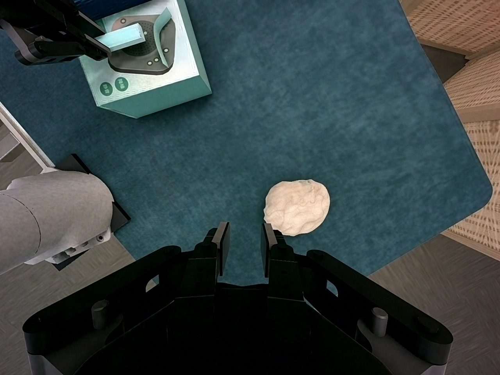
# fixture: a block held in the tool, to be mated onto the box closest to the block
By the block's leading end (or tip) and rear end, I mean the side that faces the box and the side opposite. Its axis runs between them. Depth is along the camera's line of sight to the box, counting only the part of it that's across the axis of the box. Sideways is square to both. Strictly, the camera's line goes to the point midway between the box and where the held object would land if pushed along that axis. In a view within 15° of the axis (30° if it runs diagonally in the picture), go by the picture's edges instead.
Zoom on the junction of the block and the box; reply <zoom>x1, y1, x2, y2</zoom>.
<zoom>0, 0, 260, 260</zoom>
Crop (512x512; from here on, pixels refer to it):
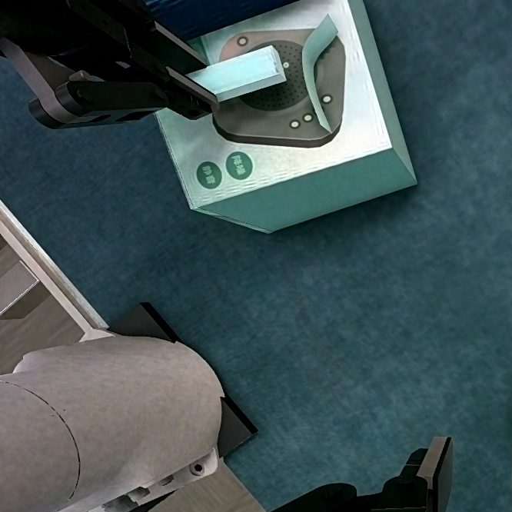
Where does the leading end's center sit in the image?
(227, 84)
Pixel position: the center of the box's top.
(263, 101)
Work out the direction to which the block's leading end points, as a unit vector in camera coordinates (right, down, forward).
[0.06, -0.08, 1.00]
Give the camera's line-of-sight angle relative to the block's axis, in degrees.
43 degrees
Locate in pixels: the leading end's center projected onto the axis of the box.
(248, 88)
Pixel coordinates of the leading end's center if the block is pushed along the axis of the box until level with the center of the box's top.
(244, 97)
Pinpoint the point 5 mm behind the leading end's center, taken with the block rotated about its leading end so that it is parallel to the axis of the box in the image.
(223, 80)
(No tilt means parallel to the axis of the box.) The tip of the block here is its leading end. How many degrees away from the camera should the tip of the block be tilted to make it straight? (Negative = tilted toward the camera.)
6°
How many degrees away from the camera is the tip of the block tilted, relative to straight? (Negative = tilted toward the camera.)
-6°
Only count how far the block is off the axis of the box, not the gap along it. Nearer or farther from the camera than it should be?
farther
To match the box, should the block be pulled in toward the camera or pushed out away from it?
Pulled in
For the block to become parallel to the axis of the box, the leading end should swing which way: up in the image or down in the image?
Up
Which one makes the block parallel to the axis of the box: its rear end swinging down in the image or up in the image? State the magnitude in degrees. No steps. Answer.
Down, 3 degrees
